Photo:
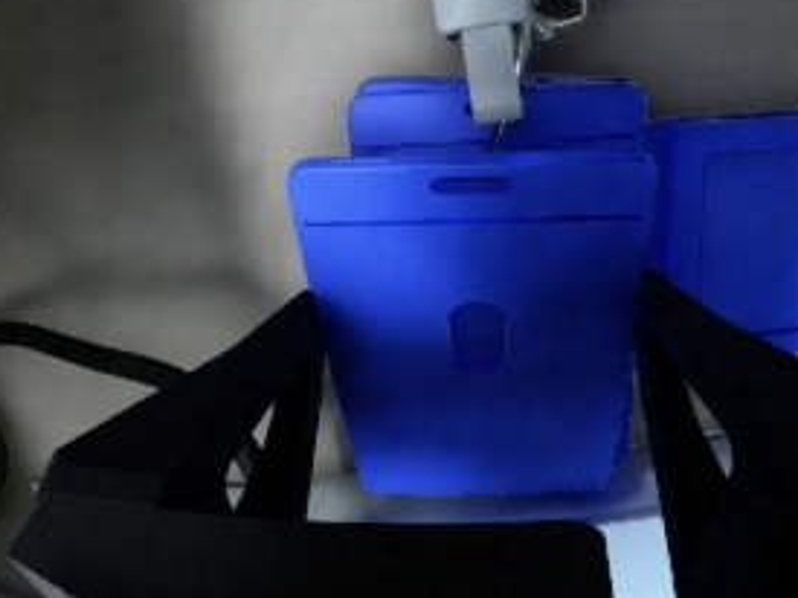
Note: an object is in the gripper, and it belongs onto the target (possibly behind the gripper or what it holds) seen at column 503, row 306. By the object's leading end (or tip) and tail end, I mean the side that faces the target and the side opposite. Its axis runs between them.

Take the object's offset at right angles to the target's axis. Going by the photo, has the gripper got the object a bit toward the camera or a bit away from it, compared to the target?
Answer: A bit away from the camera, 2 mm.
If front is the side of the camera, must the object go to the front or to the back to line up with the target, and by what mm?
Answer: To the front, 2 mm.
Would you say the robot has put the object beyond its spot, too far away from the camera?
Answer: Yes
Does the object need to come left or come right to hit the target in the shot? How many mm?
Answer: Right, 6 mm
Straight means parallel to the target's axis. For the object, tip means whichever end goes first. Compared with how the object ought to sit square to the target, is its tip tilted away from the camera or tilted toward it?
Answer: Toward it
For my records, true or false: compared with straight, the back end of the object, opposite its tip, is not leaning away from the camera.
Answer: False
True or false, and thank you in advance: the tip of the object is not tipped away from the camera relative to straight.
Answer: True
